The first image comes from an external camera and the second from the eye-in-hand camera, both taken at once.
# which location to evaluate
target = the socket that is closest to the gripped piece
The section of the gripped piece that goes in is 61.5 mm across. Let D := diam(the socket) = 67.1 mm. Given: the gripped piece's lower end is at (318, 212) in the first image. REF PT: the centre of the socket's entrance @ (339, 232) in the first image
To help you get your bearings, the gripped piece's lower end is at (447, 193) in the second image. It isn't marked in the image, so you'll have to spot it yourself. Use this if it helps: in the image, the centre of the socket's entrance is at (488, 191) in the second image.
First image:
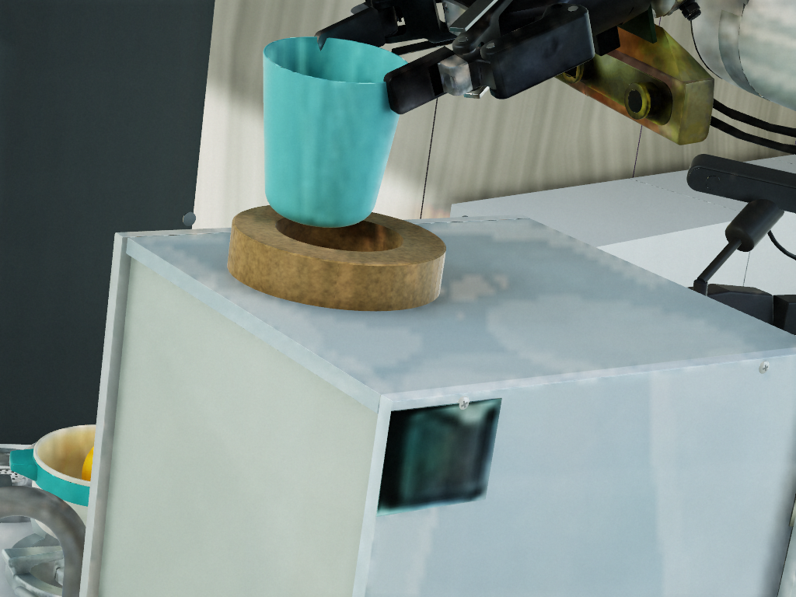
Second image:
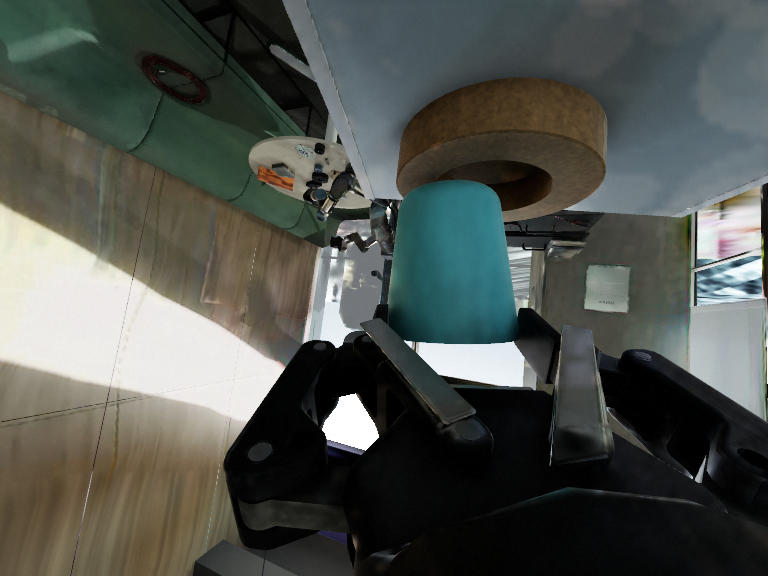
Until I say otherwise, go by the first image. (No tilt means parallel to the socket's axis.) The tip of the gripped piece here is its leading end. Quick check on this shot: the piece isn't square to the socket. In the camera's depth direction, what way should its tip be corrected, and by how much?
Toward the camera, 7°

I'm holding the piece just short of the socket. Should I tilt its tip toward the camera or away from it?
Toward the camera.

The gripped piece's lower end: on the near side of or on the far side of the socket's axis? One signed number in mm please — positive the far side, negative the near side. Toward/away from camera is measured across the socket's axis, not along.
21

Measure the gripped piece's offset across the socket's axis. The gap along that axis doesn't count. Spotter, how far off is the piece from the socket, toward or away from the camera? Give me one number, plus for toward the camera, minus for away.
-21 mm

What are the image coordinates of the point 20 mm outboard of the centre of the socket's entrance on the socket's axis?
(344, 195)

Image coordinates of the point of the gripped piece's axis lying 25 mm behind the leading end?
(323, 168)

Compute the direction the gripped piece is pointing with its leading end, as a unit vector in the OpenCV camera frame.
[-0.13, 0.90, 0.40]

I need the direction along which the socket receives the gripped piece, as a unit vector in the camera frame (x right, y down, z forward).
[-0.13, 0.95, 0.29]

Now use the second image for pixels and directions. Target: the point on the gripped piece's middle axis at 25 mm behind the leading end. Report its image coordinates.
(448, 235)

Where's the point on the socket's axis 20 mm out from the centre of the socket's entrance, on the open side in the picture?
(486, 223)

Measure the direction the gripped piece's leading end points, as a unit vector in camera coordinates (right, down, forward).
[0.00, -1.00, 0.05]

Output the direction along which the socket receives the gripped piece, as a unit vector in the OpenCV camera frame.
[0.11, -0.99, 0.11]

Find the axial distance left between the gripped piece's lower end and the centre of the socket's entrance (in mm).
4

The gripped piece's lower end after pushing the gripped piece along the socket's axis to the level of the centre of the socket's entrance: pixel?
(448, 187)

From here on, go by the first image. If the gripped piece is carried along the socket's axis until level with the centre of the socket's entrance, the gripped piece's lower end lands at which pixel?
(317, 219)
